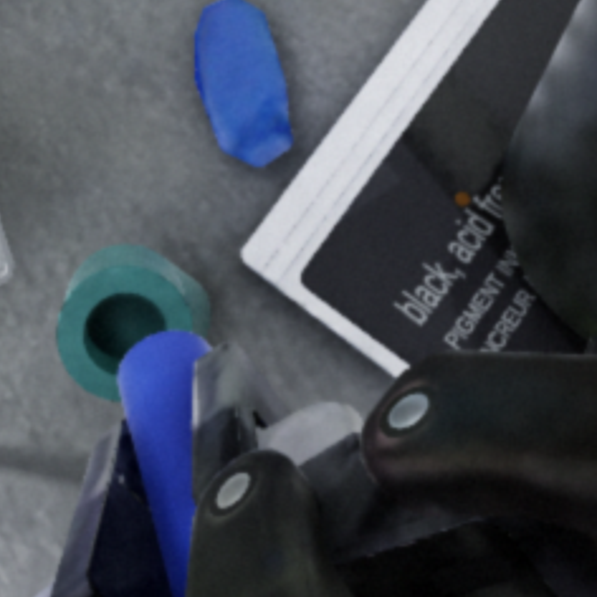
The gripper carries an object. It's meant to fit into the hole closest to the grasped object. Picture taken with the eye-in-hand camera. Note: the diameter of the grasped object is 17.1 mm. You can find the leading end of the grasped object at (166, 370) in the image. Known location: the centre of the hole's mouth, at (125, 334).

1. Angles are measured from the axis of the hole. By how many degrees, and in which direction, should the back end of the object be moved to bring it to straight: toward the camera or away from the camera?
22.7°, toward the camera

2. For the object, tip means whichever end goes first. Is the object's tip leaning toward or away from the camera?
It's leaning toward the camera.

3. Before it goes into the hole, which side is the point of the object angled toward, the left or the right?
It's angled toward the left.

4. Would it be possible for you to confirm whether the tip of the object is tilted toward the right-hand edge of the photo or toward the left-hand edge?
It is tilted toward the left-hand edge.

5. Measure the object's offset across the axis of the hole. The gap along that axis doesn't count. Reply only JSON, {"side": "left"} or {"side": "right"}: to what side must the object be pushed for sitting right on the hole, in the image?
{"side": "left"}

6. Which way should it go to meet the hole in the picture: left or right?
Left

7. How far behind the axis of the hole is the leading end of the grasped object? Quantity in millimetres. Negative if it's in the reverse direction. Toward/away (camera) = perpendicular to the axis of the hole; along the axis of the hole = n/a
-3.7

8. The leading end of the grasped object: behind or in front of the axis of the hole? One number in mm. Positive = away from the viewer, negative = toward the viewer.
-3.7

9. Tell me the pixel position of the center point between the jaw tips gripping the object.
(202, 438)

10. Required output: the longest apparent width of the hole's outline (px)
85 px

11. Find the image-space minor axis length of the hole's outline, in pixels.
83 px

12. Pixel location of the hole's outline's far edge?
(128, 376)

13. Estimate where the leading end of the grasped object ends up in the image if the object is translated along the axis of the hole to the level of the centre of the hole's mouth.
(158, 314)
